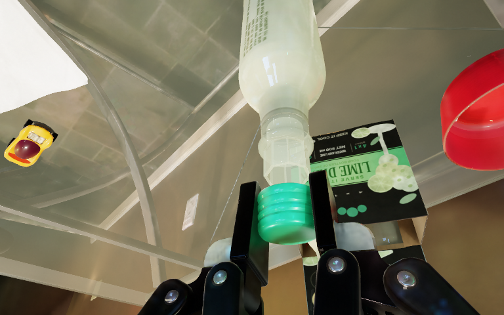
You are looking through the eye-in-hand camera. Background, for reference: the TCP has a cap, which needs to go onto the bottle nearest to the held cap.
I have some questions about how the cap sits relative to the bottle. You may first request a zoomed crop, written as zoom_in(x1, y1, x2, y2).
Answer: zoom_in(210, 130, 340, 260)
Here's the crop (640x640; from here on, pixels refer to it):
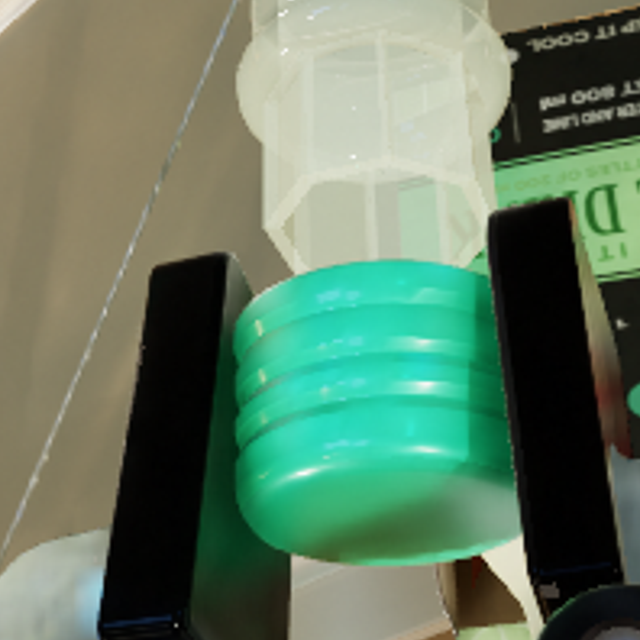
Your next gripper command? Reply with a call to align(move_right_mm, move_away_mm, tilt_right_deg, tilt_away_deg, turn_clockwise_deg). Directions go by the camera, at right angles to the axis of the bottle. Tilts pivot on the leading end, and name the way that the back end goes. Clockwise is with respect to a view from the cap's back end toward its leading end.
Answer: align(0.4, -4.4, 0, -7, 0)
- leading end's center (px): [381, 325]
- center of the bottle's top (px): [380, 228]
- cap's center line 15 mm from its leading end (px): [391, 491]
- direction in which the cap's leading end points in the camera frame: [0.00, -0.84, 0.54]
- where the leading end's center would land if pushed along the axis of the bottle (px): [378, 258]
